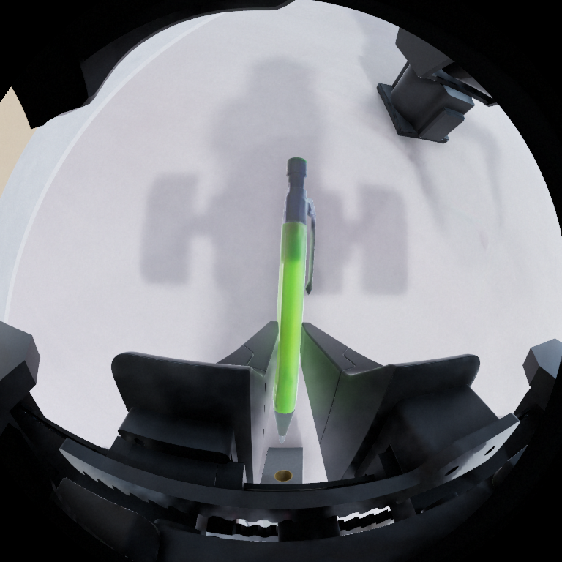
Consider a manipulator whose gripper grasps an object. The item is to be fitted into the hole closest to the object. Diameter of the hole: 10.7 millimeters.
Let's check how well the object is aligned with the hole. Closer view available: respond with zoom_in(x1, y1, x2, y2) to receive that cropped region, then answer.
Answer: zoom_in(210, 400, 320, 510)
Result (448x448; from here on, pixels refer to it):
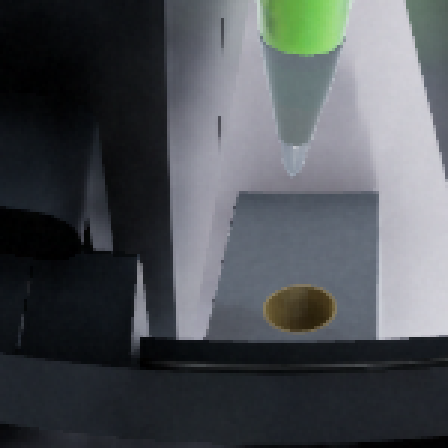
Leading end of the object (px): (291, 177)
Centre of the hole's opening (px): (299, 308)
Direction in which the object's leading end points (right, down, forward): [-0.05, 1.00, 0.01]
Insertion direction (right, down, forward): [0.06, 1.00, -0.03]
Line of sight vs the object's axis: 49 deg
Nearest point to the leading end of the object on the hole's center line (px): (286, 167)
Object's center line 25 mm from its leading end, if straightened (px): (280, 36)
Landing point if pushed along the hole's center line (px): (304, 318)
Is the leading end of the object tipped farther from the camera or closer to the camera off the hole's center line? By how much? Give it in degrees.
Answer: Farther, 2 deg
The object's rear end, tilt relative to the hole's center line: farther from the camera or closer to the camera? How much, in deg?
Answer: Closer, 2 deg
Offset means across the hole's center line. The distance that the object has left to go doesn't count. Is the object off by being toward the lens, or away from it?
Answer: Toward the lens, 2.6 mm.
